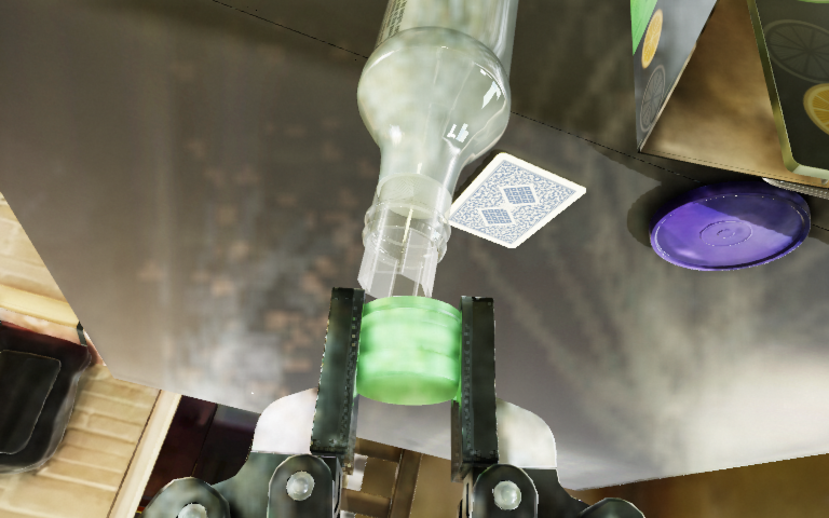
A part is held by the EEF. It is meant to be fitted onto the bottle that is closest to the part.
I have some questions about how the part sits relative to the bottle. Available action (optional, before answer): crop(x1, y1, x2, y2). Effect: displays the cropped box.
crop(280, 160, 550, 430)
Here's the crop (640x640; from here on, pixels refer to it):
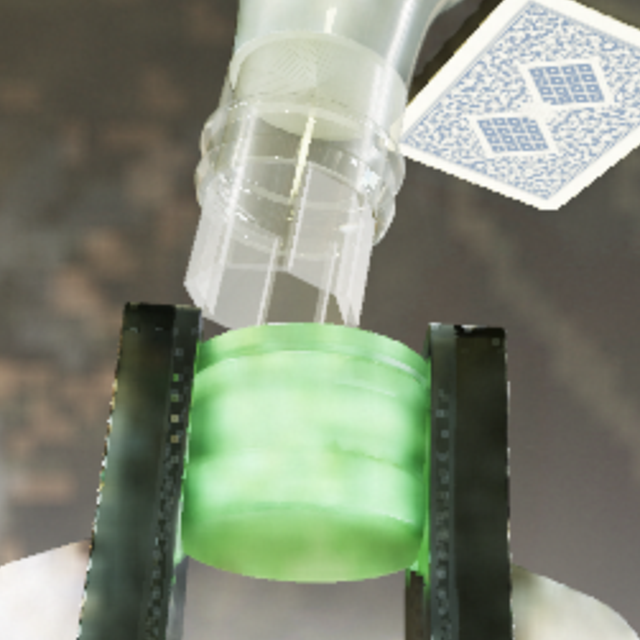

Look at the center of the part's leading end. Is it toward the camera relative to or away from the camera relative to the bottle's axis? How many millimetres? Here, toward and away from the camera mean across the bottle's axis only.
Toward, 13.0 mm

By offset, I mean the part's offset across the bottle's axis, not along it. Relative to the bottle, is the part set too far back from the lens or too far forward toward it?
Too far forward toward the lens, 13.0 mm.

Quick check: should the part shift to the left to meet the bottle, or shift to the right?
It should shift to the left.

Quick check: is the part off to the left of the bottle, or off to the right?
It's off to the right.
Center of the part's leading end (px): (308, 376)
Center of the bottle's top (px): (271, 305)
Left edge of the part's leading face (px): (183, 366)
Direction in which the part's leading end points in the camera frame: [0.04, -0.87, 0.50]
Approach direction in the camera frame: [0.17, -0.85, 0.49]
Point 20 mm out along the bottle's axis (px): (236, 471)
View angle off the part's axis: 66 degrees
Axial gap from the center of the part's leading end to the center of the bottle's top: 13.3 mm
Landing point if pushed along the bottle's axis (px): (330, 261)
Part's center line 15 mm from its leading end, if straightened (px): (281, 519)
